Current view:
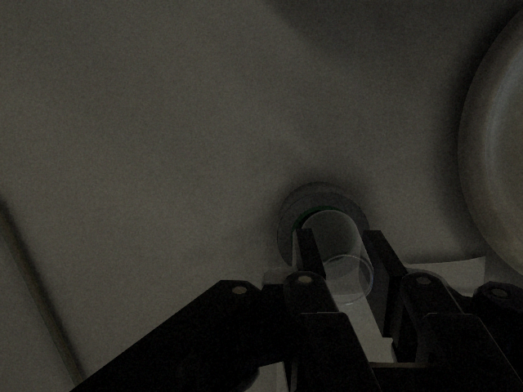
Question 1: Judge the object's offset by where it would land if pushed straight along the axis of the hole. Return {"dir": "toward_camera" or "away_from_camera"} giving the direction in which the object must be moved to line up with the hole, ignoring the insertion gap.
{"dir": "away_from_camera"}

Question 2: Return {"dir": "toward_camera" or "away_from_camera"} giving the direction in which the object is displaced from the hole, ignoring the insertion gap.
{"dir": "toward_camera"}

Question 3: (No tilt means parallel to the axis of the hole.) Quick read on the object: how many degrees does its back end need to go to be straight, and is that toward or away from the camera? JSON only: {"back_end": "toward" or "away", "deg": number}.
{"back_end": "toward", "deg": 8}

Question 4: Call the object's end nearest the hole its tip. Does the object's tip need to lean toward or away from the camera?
It needs to lean away from the camera.

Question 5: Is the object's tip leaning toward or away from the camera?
It's leaning toward the camera.

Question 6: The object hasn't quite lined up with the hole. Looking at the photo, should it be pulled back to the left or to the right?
It should be pulled back to the left.

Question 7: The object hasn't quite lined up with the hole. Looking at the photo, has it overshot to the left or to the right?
It has overshot to the right.
